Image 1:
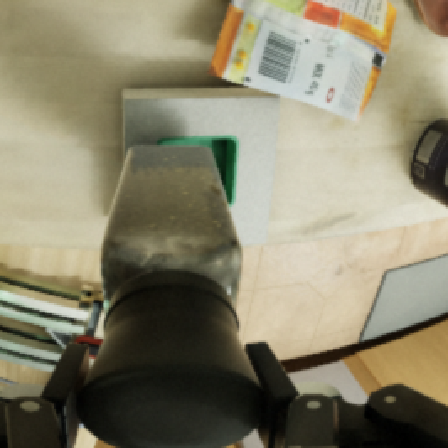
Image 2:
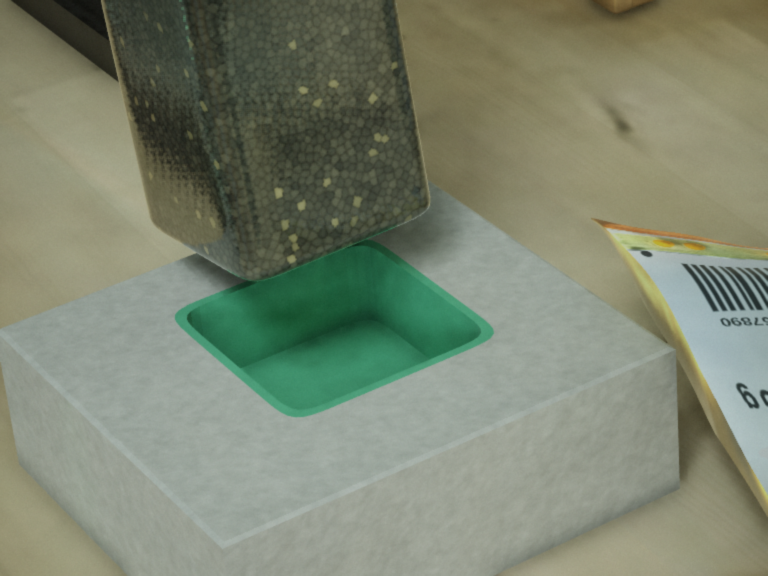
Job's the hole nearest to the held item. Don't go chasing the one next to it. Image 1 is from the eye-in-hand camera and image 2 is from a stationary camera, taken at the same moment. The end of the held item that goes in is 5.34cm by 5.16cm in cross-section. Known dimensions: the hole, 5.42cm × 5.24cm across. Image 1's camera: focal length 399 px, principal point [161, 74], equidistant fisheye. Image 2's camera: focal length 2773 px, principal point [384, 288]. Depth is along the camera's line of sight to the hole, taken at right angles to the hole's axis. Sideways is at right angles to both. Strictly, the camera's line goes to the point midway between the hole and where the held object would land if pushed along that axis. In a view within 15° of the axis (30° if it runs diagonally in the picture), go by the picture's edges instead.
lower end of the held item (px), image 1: [169, 181]
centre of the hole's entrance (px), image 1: [197, 175]
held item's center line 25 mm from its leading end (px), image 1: [169, 198]
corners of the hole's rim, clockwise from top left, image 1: [158, 140], [236, 137], [232, 205], [158, 210]
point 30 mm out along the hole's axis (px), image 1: [206, 192]
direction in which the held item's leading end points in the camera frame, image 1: [0.02, -0.15, 0.99]
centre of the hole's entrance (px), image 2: [331, 323]
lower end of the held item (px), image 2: [290, 220]
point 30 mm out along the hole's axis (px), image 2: [320, 212]
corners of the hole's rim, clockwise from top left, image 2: [177, 314], [364, 240], [491, 333], [295, 415]
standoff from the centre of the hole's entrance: 16.8 mm
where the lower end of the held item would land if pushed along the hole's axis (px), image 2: [297, 281]
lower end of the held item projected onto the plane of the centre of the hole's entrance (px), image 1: [166, 171]

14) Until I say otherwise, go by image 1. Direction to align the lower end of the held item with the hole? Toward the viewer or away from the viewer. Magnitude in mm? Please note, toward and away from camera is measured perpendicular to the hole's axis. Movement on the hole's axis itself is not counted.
away, 11.9 mm

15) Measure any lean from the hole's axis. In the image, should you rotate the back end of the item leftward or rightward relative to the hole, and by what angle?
Rightward, 8°
